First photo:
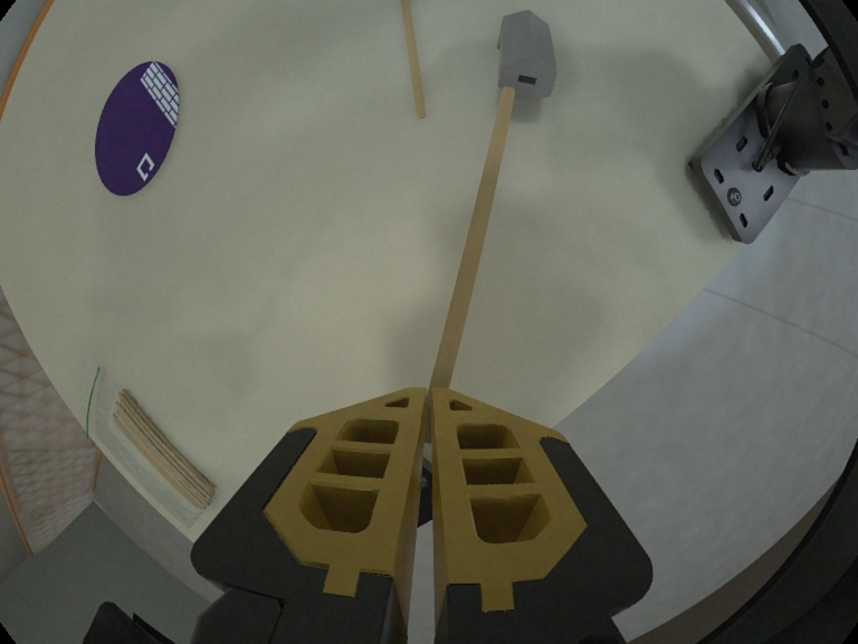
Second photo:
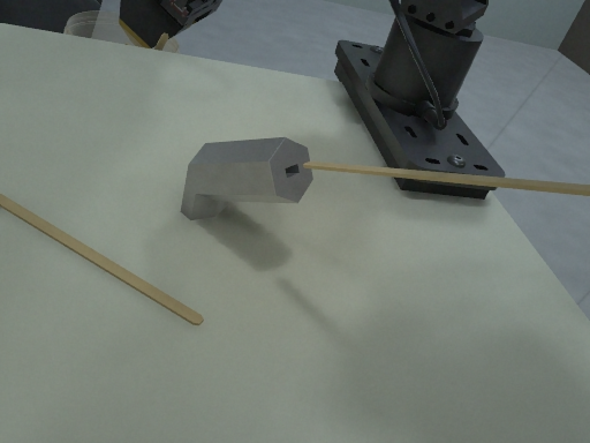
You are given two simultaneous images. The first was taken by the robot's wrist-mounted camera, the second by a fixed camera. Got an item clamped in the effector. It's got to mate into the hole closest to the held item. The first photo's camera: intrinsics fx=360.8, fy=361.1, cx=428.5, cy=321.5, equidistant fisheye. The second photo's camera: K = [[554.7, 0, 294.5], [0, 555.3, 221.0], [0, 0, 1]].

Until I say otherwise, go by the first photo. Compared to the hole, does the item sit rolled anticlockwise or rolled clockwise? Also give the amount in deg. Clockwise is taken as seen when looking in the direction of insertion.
0°
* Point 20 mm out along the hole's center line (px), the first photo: [528, 105]
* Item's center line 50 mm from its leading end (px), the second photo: [410, 174]
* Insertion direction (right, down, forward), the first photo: [0.15, -0.95, 0.27]
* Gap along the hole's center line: 16 mm
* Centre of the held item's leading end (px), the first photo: [509, 88]
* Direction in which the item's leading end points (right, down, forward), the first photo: [0.25, -0.95, 0.21]
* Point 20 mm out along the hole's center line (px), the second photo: [328, 170]
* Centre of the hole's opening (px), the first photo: [527, 79]
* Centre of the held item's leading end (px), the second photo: [305, 164]

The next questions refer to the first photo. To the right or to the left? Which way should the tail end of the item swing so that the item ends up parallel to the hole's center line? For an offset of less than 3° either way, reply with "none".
Right
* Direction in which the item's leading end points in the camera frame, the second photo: [-0.68, -0.14, 0.72]

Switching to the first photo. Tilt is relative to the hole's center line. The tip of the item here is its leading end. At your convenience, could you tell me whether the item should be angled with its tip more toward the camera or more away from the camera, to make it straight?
Away
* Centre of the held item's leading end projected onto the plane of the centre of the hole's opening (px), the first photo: [509, 68]
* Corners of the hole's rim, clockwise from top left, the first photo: [519, 74], [537, 78], [535, 85], [517, 81]
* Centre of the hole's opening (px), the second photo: [292, 170]

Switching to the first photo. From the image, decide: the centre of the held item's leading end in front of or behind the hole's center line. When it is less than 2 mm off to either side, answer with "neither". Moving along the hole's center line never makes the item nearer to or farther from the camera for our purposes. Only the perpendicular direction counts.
In front

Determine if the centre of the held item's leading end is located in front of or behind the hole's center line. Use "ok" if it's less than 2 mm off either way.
In front
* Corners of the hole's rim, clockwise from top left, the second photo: [285, 168], [297, 163], [299, 172], [286, 178]
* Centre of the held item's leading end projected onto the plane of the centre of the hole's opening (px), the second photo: [276, 165]

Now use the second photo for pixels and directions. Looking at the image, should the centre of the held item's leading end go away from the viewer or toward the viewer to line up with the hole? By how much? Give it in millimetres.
Away, 10 mm

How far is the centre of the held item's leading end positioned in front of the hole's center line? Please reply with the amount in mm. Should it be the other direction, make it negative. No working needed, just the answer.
10
